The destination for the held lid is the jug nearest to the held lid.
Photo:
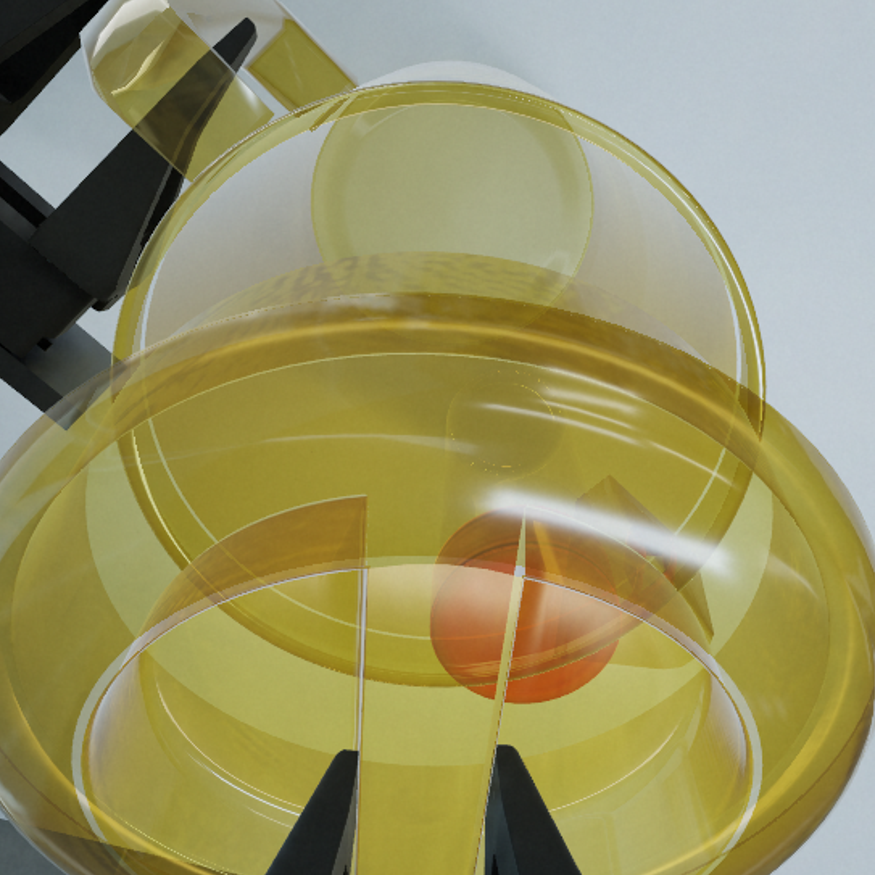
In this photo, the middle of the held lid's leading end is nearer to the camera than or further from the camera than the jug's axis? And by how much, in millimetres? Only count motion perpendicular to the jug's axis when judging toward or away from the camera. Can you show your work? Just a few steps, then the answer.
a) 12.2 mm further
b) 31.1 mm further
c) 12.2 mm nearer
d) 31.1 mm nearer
Leading end at [434, 561], jug at [442, 429]
Gap along the axis ≈ 37.0 mm
Pushed straight in, it lands at [438, 476]
Its miss has a component of 47.2 px further from the camera
Scale that way ≈ 3.88 px/mm
Offset = 47.2 / 3.88 = 12.2 mm
Answer: a

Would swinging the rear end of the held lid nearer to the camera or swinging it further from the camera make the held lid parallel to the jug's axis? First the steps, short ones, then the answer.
If it were straight, the held lid would be seen about 33° from end-on
It's seen about 44° from end-on
Its rear end leans 44 - 33 = 11° further from the camera, so its leading end points nearer to the camera
Answer: nearer
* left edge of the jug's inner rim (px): [122, 413]
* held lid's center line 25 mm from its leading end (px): [429, 661]
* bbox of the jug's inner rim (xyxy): [124, 99, 752, 680]
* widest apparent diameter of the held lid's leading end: 685 px
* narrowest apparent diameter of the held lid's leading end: 512 px
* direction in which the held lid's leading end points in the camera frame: [-0.02, -0.56, 0.83]
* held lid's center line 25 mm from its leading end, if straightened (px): [430, 640]
